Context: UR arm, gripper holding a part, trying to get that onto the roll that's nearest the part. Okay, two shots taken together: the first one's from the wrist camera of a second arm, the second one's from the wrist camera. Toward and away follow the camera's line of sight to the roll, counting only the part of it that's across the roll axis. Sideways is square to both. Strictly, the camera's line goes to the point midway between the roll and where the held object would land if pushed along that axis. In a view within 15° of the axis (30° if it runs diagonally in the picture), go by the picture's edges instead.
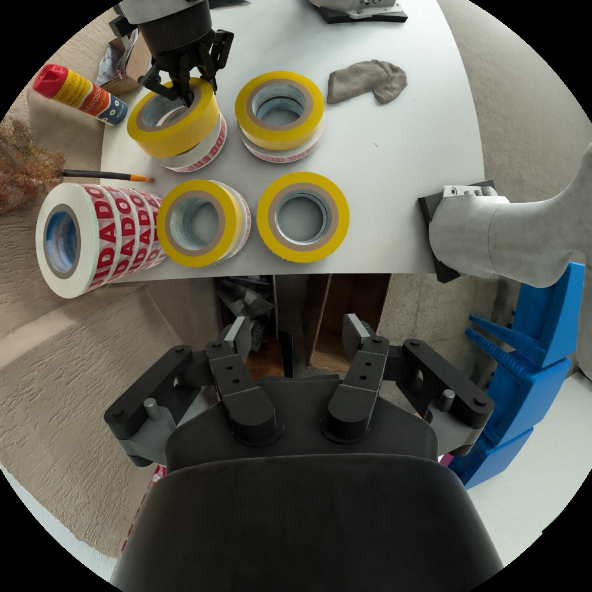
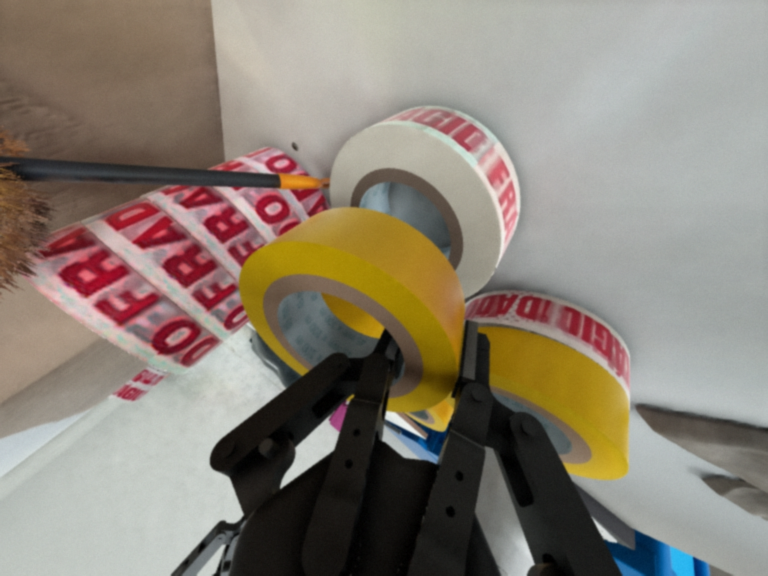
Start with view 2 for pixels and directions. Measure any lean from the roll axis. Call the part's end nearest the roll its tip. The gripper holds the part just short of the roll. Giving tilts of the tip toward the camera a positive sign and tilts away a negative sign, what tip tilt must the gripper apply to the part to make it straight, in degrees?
+17°

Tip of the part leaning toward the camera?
No

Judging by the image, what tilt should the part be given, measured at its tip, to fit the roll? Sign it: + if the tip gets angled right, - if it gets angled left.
6°

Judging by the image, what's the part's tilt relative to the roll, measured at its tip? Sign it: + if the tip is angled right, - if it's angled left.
-6°

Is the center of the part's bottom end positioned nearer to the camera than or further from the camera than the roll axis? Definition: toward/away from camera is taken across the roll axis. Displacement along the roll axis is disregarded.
Further

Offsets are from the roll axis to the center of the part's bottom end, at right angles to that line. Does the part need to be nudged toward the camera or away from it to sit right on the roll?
Toward it
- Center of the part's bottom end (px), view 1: (177, 123)
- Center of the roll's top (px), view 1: (181, 129)
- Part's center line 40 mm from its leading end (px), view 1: (168, 106)
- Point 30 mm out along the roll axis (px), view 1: (174, 123)
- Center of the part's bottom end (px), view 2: (367, 300)
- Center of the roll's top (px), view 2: (400, 235)
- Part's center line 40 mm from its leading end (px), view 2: (339, 344)
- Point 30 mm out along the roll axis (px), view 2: (377, 259)
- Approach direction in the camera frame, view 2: [0.56, -0.65, 0.52]
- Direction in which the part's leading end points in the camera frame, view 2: [0.35, -0.59, 0.73]
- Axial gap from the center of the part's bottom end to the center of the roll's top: 50.3 mm
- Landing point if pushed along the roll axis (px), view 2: (404, 258)
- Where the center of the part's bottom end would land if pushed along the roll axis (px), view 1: (190, 134)

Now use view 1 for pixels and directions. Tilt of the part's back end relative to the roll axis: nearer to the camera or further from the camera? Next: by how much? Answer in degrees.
Further, 11°
